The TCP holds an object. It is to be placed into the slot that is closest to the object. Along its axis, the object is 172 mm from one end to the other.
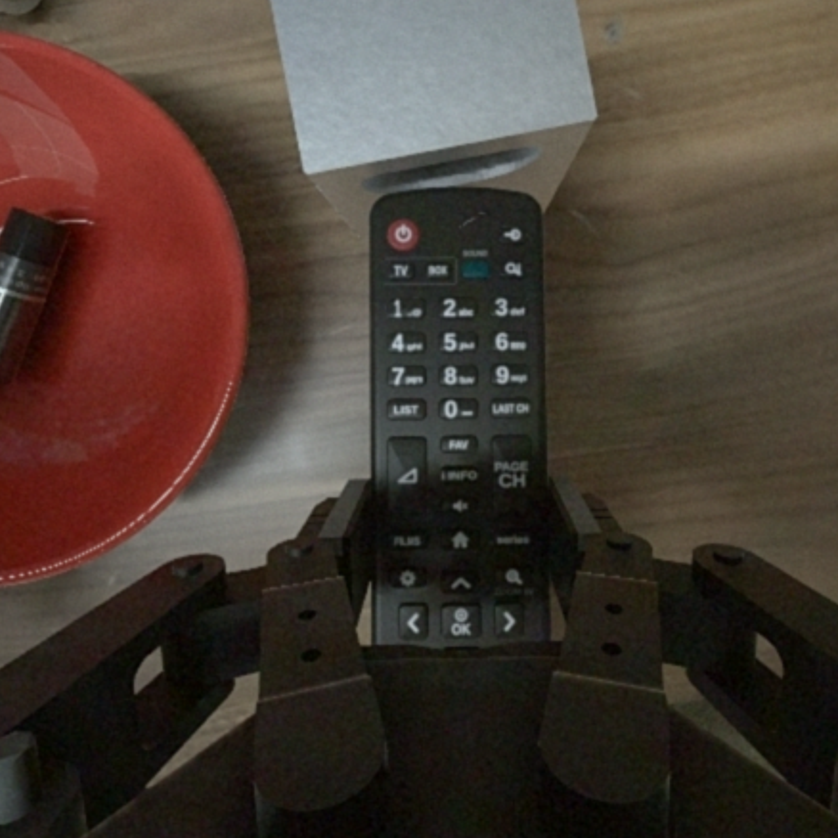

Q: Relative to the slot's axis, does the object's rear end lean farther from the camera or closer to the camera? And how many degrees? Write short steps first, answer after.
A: If it were straight, the object would be seen about 74° from end-on
It's seen about 73° from end-on
Its rear end leans 74 - 73 = 1° closer to the camera, so its leading end points farther from the camera
=> Closer, 1°
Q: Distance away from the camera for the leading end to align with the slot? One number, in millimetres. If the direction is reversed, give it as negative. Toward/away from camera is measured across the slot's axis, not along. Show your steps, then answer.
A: Leading end at (456, 191), slot at (451, 173)
Gap along the axis ≈ 4.0 mm
Pushed straight in, it lands at (453, 176)
Its miss has a component of 2.6 px farther from the camera
Scale that way ≈ 1.23 px/mm
Offset = 2.6 / 1.23 = 2.1 mm
=> -2.1
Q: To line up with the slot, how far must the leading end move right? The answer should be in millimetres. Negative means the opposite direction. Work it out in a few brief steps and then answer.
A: Leading end at (456, 191), slot at (451, 173)
Gap along the axis ≈ 4.0 mm
Pushed straight in, it lands at (453, 176)
Its miss has a component of 1.0 px right
Scale that way ≈ 3.82 px/mm
Offset = 1.0 / 3.82 = 0.3 mm
=> -0.3
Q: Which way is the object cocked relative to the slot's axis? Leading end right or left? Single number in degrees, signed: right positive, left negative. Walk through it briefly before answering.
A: Leading end at (456, 191)
50 mm back along its center line: (458, 381)
If it were straight, that would be at (492, 377)
The difference has a component of 33.5 px left
At about 3.79 px/mm, that's 33.5 / 3.79 = 8.8 mm
Its rear end leans asin(8.8 / 50) = 10° that way, so its leading end points right
=> +10
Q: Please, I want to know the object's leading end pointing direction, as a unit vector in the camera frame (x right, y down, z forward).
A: [-0.01, -1.00, 0.00]
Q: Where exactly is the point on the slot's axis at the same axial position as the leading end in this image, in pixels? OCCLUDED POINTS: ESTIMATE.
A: (454, 189)
